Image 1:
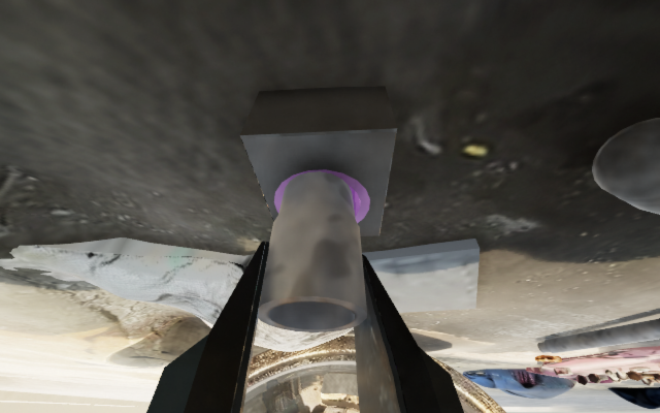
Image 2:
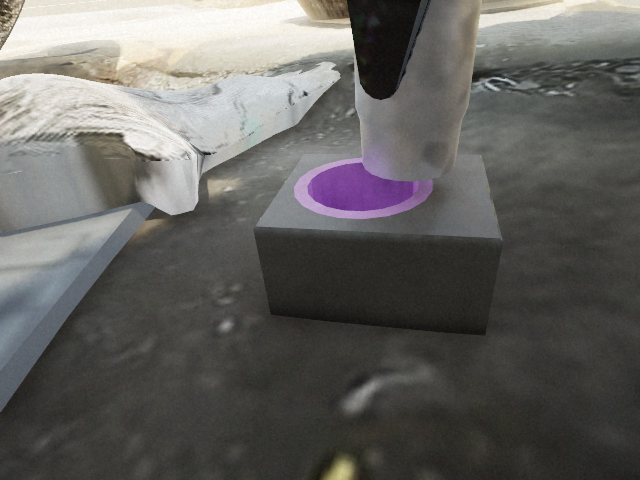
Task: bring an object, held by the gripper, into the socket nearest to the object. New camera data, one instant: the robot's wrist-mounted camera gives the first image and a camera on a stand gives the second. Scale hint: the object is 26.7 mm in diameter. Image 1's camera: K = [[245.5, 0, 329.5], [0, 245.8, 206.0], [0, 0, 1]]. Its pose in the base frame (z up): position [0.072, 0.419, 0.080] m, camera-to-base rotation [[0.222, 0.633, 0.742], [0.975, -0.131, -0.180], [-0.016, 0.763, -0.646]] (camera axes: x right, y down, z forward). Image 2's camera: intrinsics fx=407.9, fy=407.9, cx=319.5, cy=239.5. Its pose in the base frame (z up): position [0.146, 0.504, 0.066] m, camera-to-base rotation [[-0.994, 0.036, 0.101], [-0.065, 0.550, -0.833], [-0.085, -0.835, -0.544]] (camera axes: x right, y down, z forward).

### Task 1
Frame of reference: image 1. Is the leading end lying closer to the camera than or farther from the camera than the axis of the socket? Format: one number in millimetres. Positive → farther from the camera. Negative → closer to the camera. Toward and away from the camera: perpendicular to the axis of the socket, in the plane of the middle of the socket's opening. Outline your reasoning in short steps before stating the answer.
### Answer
Image 1: leading end at (318, 197), socket at (322, 205)
Image 2: leading end at (407, 161), socket at (362, 184)
Let g be the gap along the axis, d the offset away from image 1's camera, and s the offset to the right in image 1
s ≈ -1.7 mm
In image 1 it looks -2.8 mm out along the axis: 0.76 g + 0.65 d + 0.01 s = -2.8
In image 2 it looks 12.3 mm across the axis (right is positive): -0.96 d - 0.28 s = 12.3
Solving: g = 6.9 mm, d = -12.3 mm
=> -12.3
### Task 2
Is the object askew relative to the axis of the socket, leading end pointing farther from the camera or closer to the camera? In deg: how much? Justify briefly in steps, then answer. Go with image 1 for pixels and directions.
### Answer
If it were straight, the object would be seen about 48° from end-on
It's seen about 47° from end-on
Its back end leans 48 - 47 = 1° closer to the camera, so its leading end points farther from the camera
=> Farther, 1 degree
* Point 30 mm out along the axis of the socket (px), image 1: (318, 275)
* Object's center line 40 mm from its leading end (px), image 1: (311, 317)
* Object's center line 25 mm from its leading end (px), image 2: (412, 60)
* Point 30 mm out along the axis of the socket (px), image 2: (358, 71)
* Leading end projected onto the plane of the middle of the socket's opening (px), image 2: (407, 184)
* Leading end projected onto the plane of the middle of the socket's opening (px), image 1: (319, 184)
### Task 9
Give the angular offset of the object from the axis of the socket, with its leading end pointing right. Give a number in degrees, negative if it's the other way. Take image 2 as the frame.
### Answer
-1
